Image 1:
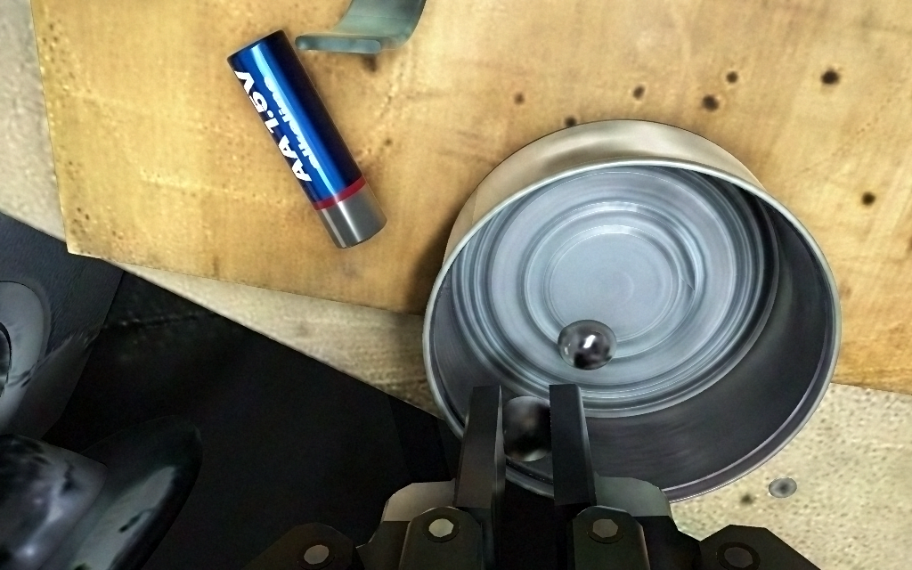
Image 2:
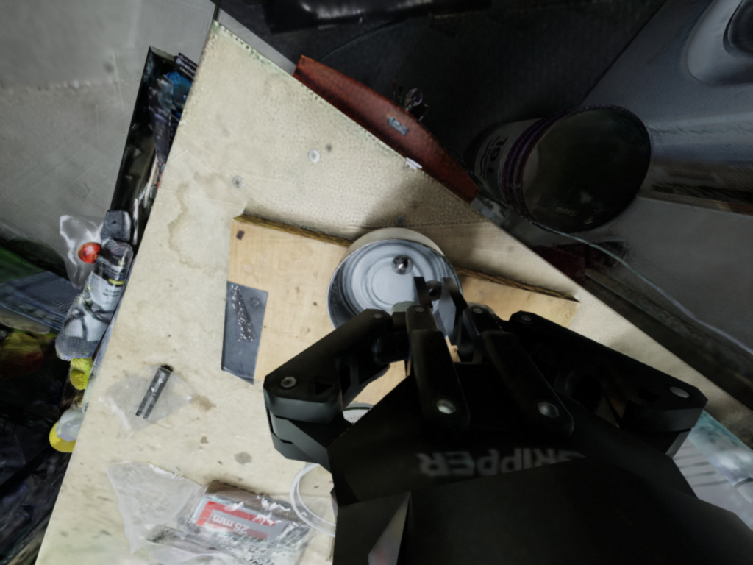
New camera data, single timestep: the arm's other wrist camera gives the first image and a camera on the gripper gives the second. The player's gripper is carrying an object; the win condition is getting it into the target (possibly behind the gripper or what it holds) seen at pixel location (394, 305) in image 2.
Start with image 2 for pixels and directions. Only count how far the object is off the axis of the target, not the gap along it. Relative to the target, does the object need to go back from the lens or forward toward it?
Back from the lens, 8.8 mm.
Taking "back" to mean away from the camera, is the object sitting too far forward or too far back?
too far forward
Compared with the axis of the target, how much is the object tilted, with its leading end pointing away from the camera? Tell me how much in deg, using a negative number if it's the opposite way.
-11
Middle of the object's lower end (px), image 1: (526, 426)
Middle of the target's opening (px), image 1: (624, 355)
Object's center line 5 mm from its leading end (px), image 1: (525, 437)
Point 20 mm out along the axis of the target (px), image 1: (637, 412)
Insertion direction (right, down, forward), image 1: [0.08, -0.45, 0.89]
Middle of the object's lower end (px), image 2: (431, 289)
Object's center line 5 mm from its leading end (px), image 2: (432, 295)
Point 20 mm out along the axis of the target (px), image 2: (395, 321)
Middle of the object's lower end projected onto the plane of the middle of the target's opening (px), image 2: (430, 285)
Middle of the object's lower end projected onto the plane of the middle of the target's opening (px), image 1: (526, 411)
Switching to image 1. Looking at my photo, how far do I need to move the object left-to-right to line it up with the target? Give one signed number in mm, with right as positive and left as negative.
+22.3 mm
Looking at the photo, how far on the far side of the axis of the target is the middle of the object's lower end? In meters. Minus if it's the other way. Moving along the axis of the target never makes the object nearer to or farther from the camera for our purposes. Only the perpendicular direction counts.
0.0124
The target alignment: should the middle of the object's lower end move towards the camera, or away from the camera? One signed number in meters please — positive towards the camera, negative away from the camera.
0.0124
